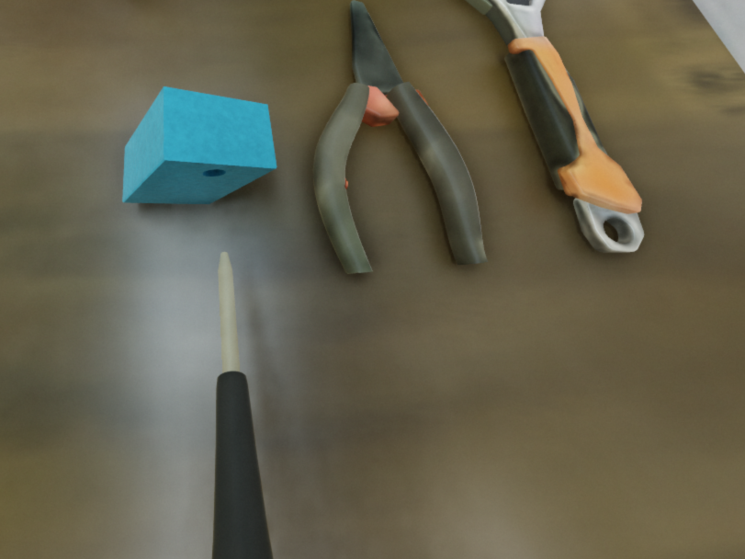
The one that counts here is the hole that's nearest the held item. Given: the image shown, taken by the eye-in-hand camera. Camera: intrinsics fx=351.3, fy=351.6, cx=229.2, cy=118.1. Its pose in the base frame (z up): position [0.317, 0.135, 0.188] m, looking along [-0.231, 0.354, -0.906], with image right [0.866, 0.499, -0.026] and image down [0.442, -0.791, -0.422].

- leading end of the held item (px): [224, 253]
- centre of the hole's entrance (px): [214, 173]
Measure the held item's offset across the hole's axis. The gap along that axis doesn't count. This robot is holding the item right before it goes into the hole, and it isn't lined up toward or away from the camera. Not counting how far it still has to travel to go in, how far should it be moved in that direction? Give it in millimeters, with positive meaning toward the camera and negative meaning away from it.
-3.8 mm
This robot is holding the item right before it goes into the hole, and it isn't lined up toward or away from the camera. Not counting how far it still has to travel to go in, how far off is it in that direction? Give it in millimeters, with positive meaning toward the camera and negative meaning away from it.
+3.8 mm
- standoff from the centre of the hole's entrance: 2.94 cm
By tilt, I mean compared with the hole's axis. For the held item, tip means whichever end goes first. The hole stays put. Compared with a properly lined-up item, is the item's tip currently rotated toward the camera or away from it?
The tip is rotated 26° away from the camera.
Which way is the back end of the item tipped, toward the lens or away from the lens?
Toward the lens
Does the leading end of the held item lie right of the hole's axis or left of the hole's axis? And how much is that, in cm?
0.16 cm right
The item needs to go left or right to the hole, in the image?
Left
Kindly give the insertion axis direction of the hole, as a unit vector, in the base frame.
[-0.57, 0.82, 0.00]
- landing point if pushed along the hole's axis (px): [218, 169]
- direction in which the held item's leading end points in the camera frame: [-0.07, -0.63, 0.77]
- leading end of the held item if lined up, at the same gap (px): [219, 254]
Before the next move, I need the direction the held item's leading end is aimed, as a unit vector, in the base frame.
[-0.52, 0.74, -0.43]
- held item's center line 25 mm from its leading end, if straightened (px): [230, 339]
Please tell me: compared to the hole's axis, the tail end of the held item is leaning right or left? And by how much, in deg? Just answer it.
1° left
